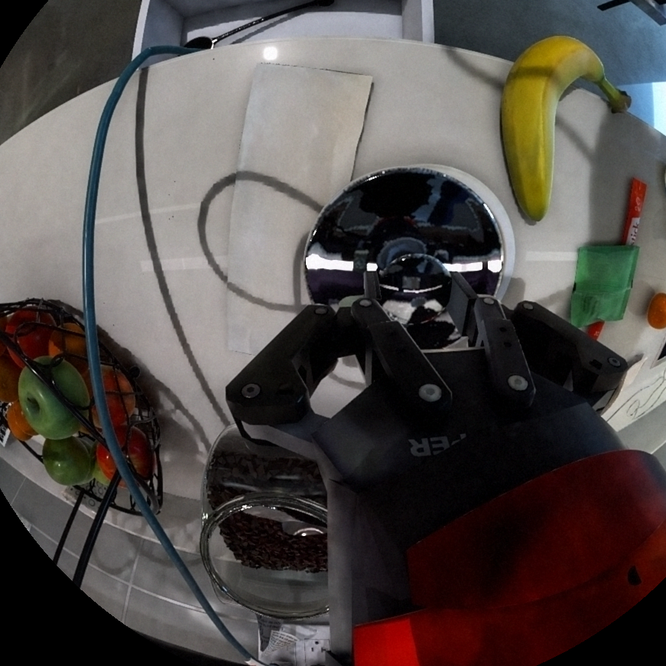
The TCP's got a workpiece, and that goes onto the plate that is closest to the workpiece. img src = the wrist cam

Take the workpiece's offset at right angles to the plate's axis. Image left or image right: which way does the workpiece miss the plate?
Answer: Image left
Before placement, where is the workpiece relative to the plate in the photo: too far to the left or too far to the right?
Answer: It's too far to the left.
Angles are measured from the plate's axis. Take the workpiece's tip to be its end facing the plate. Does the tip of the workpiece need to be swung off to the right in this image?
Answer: No.
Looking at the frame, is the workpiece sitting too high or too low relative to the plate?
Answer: Too high
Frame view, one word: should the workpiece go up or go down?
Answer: down
